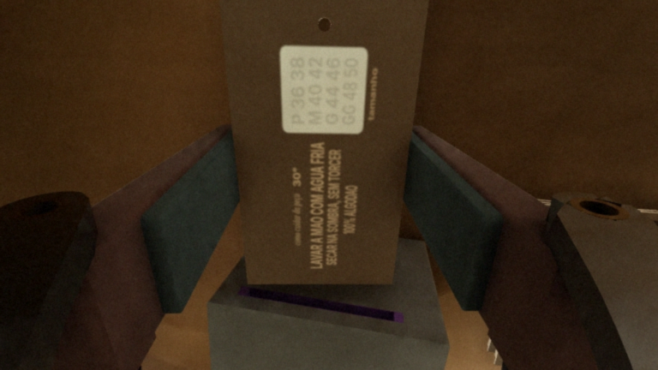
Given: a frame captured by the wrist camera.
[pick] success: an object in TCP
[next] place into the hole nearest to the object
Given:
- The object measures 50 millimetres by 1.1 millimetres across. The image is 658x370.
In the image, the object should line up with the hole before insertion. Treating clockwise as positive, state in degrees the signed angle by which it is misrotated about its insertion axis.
-11°
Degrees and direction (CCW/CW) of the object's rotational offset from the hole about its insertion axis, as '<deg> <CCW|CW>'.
11 CCW
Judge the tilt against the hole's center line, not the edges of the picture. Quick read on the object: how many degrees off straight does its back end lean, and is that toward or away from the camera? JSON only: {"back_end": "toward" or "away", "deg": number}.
{"back_end": "toward", "deg": 4}
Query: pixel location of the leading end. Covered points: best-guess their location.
[320, 283]
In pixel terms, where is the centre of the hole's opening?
[318, 303]
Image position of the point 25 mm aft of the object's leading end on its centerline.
[321, 220]
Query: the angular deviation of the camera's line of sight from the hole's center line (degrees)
50
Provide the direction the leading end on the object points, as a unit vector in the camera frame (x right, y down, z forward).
[-0.02, 0.91, 0.41]
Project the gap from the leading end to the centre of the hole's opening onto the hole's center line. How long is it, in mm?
8.9 mm
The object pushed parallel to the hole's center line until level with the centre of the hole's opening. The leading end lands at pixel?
[318, 303]
